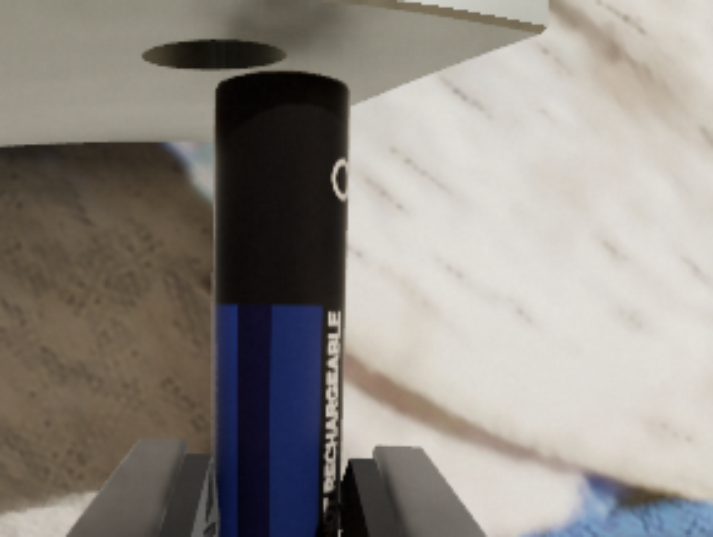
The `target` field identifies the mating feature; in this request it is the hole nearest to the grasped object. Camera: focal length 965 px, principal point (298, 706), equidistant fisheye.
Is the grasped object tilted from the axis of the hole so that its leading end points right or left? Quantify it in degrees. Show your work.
Leading end at (283, 80)
30 mm back along its center line: (277, 452)
If it were straight, that would be at (279, 451)
The difference has a component of 1.8 px left
At about 12.48 px/mm, that's 1.8 / 12.48 = 0.1 mm
Its rear end leans asin(0.1 / 30) = 0° that way
Answer: 0°

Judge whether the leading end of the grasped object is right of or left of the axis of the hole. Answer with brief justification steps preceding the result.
Leading end at (283, 80), hole at (214, 55)
Gap along the axis ≈ 2.7 mm
Pushed straight in, it lands at (283, 47)
Its miss has a component of 69.3 px right
Scale that way ≈ 12.93 px/mm
Offset = 69.3 / 12.93 = 5.4 mm
Answer: Right

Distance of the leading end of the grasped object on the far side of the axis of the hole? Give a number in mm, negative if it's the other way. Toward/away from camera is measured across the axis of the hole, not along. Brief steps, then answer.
Leading end at (283, 80), hole at (214, 55)
Gap along the axis ≈ 2.7 mm
Pushed straight in, it lands at (283, 47)
Its miss has a component of 8.3 px toward the camera
Scale that way ≈ 2.75 px/mm
Offset = 8.3 / 2.75 = 3.0 mm
Answer: -3.0

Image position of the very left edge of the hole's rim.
(141, 57)

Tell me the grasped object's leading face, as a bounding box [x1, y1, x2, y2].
[215, 65, 350, 92]

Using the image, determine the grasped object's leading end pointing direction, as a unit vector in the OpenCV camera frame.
[0.02, -0.91, -0.42]

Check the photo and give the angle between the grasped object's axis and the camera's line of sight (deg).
78°

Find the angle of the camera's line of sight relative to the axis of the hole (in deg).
77°

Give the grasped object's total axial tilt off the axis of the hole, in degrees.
1°
